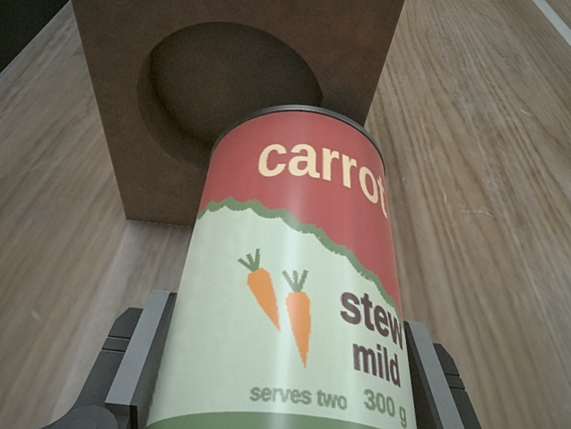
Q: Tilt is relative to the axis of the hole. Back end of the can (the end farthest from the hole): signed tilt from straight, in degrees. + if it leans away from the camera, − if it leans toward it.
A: 2°
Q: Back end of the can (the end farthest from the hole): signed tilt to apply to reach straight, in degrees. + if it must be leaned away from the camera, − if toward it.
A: -2°
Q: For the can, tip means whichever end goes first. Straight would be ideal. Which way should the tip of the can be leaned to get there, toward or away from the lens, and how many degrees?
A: Away from the lens, 2°
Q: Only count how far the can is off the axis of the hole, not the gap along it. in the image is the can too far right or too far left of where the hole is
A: too far right
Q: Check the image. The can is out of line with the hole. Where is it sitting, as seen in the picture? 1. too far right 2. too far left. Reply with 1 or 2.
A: 1
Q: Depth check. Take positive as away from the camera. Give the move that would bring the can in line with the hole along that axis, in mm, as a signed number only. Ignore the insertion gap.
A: -16.8
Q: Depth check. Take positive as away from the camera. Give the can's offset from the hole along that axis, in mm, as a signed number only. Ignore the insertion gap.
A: +16.8
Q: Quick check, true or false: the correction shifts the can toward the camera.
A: True
